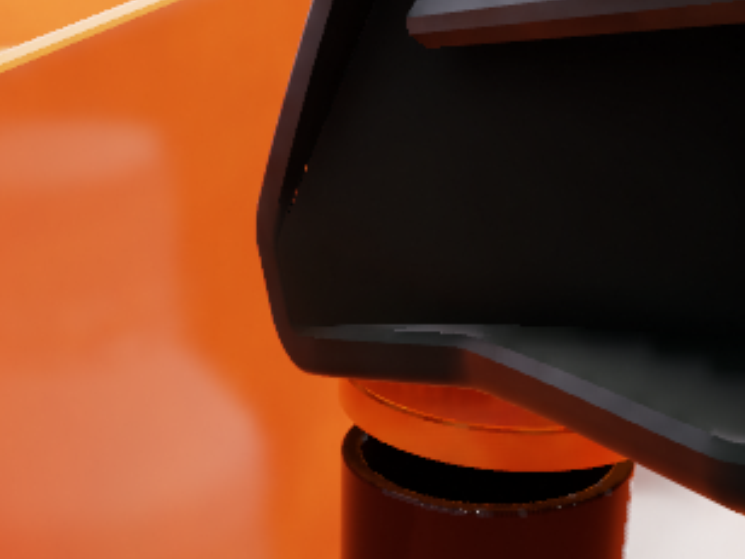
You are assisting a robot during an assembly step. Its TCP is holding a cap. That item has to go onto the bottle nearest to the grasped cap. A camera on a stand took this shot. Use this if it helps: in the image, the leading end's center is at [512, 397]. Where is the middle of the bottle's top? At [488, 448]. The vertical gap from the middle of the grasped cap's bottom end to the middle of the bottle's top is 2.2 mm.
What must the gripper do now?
Move the cap 1.8 mm to the left and 5.7 mm toward the viewer. Then push it straight on.
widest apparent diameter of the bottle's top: 296 px
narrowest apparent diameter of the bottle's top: 121 px
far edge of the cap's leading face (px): [515, 332]
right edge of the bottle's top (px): [637, 455]
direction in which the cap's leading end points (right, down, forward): [-0.03, 0.88, 0.48]
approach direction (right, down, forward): [-0.02, 0.89, 0.47]
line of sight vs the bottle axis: 66°
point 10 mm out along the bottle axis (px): [493, 332]
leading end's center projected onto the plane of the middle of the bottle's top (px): [511, 421]
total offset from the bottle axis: 6.0 mm
